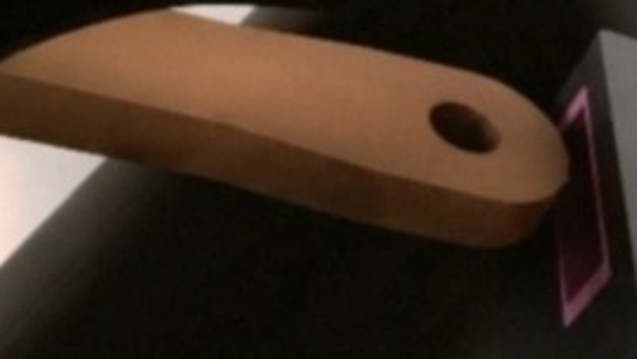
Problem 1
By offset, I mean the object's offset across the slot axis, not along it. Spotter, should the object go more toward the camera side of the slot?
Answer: Yes
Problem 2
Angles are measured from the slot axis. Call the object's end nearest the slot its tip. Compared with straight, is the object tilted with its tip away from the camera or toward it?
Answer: It's tilted with its tip away from the camera.
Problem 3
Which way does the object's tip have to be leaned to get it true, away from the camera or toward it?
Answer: Toward
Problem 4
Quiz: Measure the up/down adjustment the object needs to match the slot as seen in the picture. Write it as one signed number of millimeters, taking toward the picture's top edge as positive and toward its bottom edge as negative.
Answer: -2.6 mm
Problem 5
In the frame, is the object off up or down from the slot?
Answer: up
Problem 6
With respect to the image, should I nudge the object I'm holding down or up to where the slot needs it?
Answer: down
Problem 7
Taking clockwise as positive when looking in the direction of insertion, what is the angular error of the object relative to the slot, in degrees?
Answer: -8°
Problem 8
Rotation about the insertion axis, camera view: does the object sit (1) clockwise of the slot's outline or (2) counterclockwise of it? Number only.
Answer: 2
